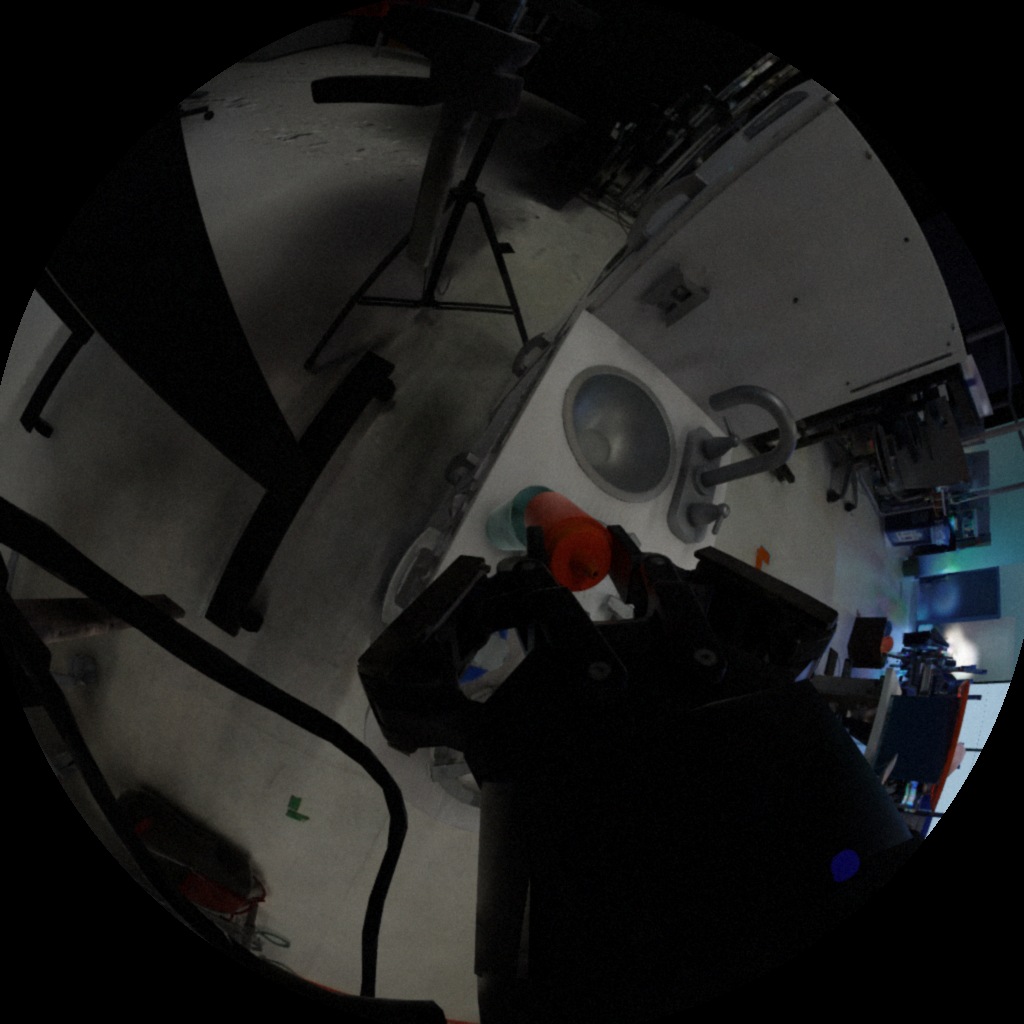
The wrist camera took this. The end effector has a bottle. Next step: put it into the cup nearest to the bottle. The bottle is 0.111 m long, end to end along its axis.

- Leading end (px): (549, 516)
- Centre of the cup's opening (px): (540, 517)
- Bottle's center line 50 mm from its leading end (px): (563, 536)
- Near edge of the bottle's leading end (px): (524, 521)
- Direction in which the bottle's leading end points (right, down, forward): [-0.06, -0.19, 0.98]
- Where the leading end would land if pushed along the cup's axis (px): (538, 519)
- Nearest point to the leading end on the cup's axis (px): (551, 514)
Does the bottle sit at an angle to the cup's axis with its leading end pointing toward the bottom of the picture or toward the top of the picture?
Up
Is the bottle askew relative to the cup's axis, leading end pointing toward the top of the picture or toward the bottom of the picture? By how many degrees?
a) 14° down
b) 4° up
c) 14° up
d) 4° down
c
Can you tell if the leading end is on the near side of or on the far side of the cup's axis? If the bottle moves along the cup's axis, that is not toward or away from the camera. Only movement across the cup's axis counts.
Near side
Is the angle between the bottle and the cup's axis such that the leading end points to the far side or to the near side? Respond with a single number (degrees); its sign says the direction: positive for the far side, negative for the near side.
24
